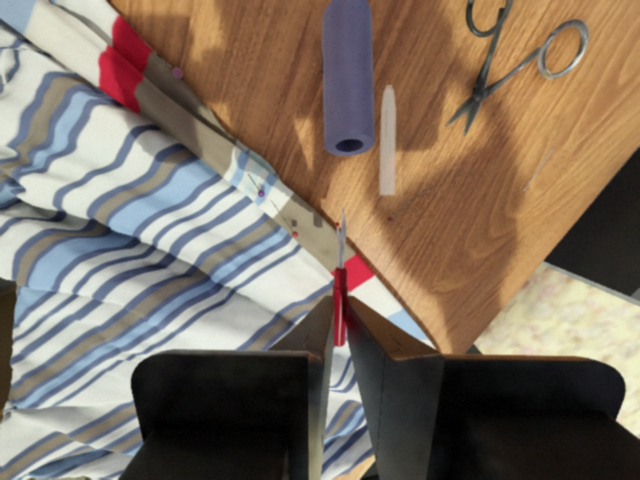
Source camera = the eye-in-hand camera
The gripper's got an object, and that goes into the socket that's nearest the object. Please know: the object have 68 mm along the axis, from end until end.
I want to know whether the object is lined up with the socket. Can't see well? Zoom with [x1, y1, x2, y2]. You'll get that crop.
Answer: [230, 110, 420, 300]
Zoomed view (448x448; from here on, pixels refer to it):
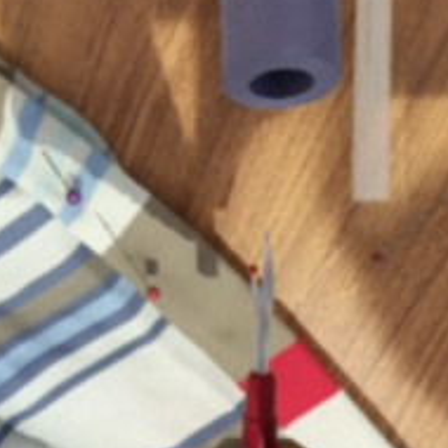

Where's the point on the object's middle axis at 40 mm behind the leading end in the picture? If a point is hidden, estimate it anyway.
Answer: (260, 429)

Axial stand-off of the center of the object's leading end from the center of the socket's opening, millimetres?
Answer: 25.5 mm

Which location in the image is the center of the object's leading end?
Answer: (266, 228)

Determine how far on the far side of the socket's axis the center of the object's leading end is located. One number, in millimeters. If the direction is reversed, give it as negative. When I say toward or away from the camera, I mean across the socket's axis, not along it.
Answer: 1.7

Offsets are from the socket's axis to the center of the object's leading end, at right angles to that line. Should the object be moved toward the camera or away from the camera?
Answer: toward the camera

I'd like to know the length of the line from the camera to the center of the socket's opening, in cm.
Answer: 10.0 cm

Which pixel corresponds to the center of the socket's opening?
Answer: (280, 84)

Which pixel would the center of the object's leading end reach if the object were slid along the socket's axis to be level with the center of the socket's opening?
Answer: (263, 90)

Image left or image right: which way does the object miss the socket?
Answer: Image left

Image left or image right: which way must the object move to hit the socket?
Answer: Image right

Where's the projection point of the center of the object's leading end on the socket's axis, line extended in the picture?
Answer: (284, 226)

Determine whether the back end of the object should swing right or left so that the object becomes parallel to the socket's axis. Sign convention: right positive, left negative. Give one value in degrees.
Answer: 3

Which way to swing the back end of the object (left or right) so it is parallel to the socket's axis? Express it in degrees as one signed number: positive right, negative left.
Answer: 3

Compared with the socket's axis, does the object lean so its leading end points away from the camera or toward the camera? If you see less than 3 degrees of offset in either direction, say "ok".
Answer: toward

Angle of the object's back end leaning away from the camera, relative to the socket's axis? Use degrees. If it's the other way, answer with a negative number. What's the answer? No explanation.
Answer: 14
